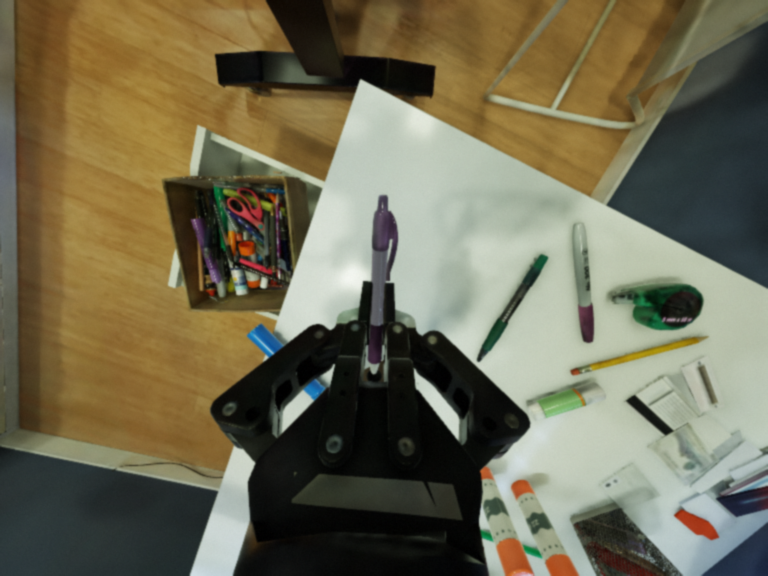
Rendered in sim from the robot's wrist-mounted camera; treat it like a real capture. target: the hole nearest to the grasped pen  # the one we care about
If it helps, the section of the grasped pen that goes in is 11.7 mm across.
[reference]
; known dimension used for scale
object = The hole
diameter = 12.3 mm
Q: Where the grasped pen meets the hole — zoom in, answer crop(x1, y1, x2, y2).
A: crop(310, 340, 410, 440)
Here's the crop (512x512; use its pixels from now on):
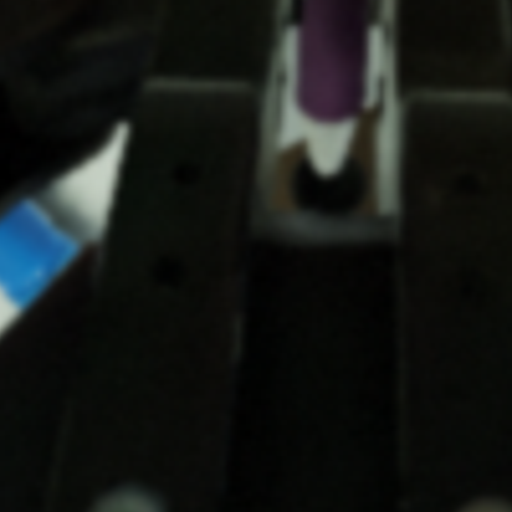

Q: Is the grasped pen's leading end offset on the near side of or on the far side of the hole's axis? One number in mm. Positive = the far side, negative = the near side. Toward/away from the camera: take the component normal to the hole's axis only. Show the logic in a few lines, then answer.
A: Leading end at x=326, y=166, hole at x=328, y=184
Gap along the axis ≈ 15.1 mm
Pushed straight in, it lands at x=325, y=212
Its miss has a component of 28.0 px to the near side
Scale that way ≈ 5.37 px/mm
Offset = 28.0 / 5.37 = 5.2 mm
So: -5.2

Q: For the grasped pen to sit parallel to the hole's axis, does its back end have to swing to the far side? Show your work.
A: If it were straight, the grasped pen would be seen about 30° from end-on
It's seen about 42° from end-on
Its back end leans 42 - 30 = 12° to the far side, so its leading end points to the near side
So: No
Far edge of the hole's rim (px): x=329, y=152
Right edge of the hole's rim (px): x=363, y=185
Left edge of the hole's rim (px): x=293, y=183
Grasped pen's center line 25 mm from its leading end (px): x=332, y=52
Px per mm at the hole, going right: 5.7
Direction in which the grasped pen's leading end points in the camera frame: [-0.06, 0.87, 0.49]
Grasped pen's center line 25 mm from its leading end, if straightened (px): x=330, y=79
